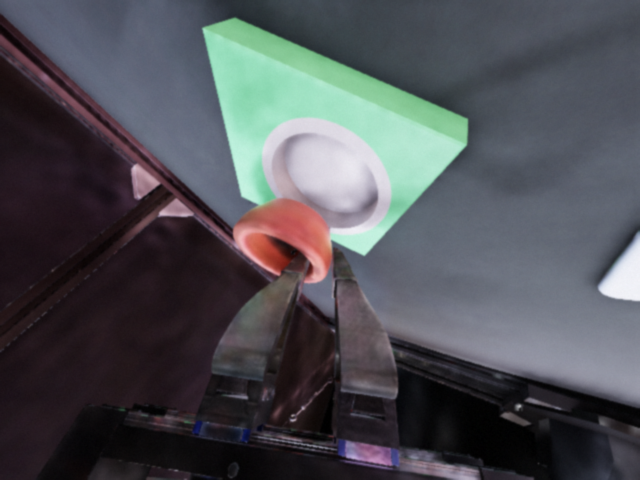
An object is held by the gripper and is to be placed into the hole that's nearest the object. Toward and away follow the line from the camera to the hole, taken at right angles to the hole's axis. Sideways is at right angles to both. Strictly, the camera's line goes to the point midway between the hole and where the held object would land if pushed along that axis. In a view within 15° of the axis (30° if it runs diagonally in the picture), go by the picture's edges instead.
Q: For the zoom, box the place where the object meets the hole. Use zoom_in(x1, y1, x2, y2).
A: zoom_in(220, 90, 410, 280)
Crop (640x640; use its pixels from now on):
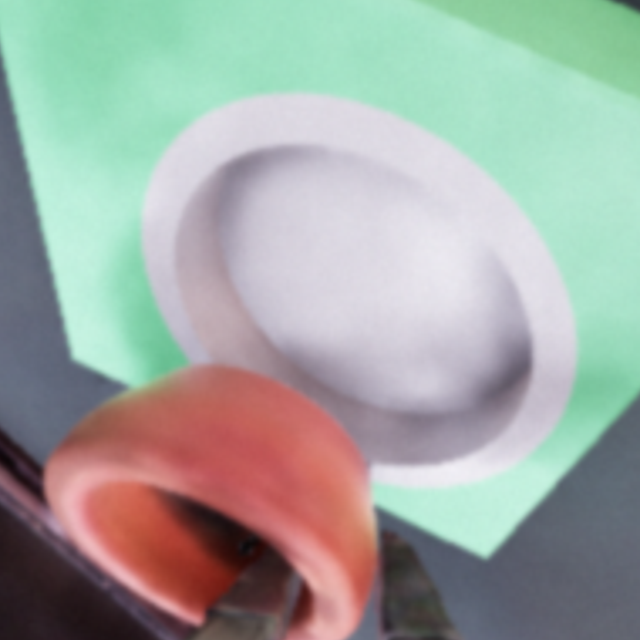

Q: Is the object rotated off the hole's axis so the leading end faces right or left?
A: left

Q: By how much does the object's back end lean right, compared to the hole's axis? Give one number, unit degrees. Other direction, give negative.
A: 2

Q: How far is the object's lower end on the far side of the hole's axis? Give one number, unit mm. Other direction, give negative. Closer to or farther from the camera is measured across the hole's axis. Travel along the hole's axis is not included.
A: 34.9

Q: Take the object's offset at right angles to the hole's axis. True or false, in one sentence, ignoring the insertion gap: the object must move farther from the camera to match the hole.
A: False, it must not move farther from the camera.
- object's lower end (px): [261, 452]
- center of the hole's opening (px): [341, 338]
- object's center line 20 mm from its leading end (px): [222, 521]
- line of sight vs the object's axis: 57 deg
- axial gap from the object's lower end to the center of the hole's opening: 10.0 mm
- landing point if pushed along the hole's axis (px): [280, 421]
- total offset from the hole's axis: 34.9 mm
